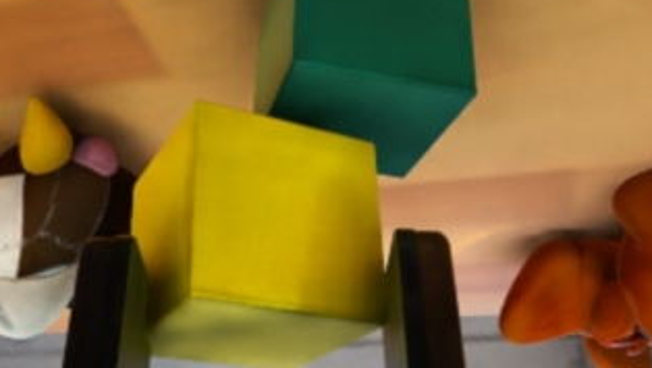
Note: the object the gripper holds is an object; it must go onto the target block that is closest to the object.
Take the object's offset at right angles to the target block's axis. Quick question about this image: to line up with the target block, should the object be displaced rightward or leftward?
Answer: It should be displaced rightward.

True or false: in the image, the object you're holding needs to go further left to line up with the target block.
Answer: False

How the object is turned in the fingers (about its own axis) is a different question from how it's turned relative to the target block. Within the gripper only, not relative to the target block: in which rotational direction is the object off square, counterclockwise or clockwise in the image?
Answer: Clockwise

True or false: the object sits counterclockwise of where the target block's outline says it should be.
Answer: False.

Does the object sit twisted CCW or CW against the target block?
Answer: It sits twisted 12.4° CW.

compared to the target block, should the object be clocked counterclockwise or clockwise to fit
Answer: counterclockwise

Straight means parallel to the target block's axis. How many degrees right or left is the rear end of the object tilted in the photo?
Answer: 3.4° right.
